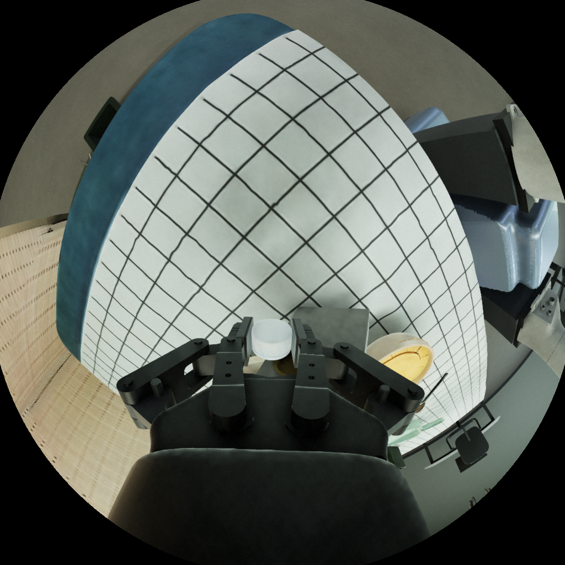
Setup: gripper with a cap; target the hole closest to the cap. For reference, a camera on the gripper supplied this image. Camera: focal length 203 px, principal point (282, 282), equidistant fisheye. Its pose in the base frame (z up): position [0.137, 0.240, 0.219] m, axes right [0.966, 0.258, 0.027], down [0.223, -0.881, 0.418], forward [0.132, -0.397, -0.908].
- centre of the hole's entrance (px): (295, 359)
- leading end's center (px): (271, 346)
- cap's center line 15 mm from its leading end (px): (271, 331)
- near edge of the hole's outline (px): (301, 373)
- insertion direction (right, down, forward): [0.21, 0.89, 0.41]
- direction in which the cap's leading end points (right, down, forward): [-0.05, 0.91, 0.42]
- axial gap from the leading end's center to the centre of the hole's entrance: 1.5 cm
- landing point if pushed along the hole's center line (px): (275, 358)
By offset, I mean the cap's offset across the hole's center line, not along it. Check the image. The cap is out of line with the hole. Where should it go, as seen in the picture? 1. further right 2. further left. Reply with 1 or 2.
1
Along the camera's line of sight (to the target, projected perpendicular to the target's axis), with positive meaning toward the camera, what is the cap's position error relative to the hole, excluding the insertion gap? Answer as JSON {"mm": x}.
{"mm": -7}
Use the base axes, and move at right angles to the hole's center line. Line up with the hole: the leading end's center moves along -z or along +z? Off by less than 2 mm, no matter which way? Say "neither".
+z
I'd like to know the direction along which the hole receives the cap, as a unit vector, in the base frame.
[0.45, -0.89, 0.00]
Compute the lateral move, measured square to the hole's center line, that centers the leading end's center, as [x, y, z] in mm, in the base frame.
[14.6, 7.5, 4.1]
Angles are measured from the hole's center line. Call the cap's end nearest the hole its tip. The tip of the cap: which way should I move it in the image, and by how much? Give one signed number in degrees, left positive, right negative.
-15°
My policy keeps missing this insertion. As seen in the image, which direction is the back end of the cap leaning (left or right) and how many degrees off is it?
Right, 15 degrees
